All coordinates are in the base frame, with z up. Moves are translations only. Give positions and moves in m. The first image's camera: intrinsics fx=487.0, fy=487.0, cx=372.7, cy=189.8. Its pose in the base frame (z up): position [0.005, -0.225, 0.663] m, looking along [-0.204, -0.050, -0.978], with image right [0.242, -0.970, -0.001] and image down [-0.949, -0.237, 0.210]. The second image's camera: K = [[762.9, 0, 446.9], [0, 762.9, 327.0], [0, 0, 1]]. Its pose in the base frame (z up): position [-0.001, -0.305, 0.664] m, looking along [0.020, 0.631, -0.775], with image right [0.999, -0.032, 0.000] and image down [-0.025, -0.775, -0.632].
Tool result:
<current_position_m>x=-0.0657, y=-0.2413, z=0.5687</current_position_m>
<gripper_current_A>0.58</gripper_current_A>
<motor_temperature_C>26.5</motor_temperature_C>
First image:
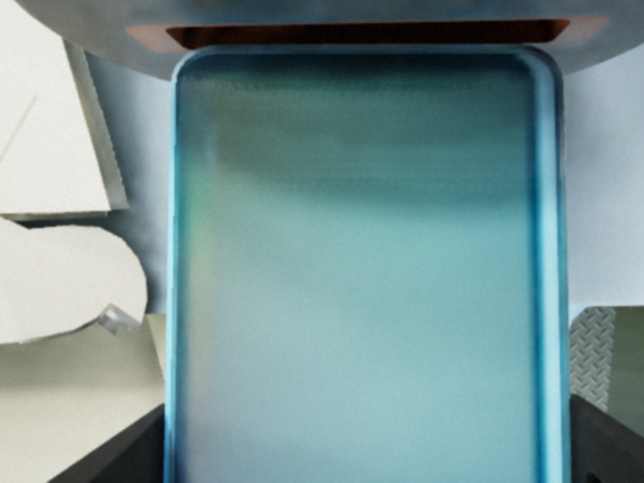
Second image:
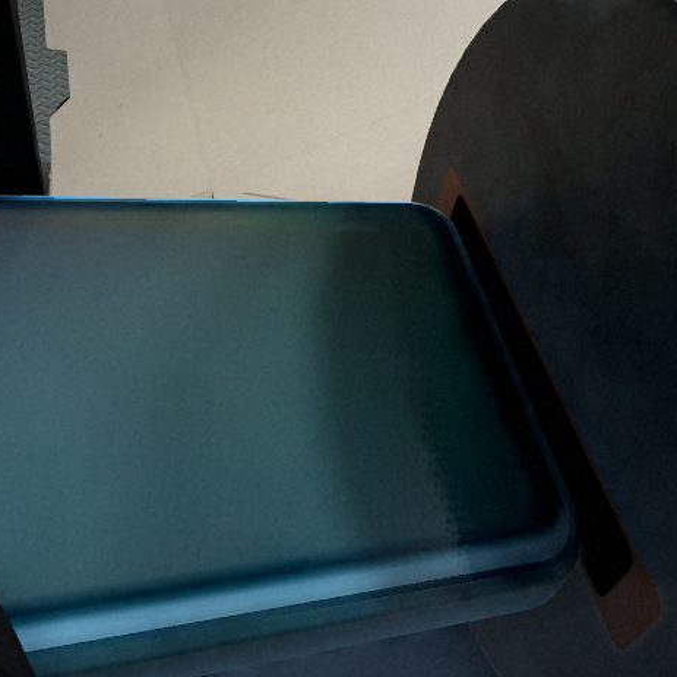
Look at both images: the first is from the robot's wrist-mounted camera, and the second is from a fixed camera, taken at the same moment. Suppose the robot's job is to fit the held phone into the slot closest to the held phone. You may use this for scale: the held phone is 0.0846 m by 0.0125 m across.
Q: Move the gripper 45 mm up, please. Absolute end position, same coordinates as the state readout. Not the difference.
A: x=-0.0657, y=-0.2413, z=0.6137
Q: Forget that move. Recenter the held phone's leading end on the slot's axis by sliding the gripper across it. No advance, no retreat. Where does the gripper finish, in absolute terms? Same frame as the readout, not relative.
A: x=-0.0652, y=-0.2413, z=0.5704
